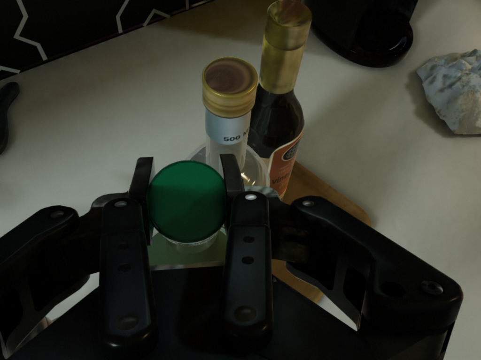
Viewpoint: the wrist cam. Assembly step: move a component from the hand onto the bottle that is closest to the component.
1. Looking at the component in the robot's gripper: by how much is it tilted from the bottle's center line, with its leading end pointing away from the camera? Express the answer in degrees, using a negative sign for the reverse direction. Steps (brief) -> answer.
Leading end at (189, 209)
20 mm back along its center line: (188, 201)
If it were straight, that would be at (187, 184)
The difference has a component of 15.4 px toward the camera
At about 2.29 px/mm, that's 15.4 / 2.29 = 6.7 mm
Its rear end leans asin(6.7 / 20) = 20° that way, so its leading end points away from the camera
Final answer: 20
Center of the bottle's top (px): (191, 227)
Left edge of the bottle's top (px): (163, 230)
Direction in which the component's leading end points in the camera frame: [-0.10, 0.20, 0.97]
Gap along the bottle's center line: 18.6 mm
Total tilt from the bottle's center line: 20°
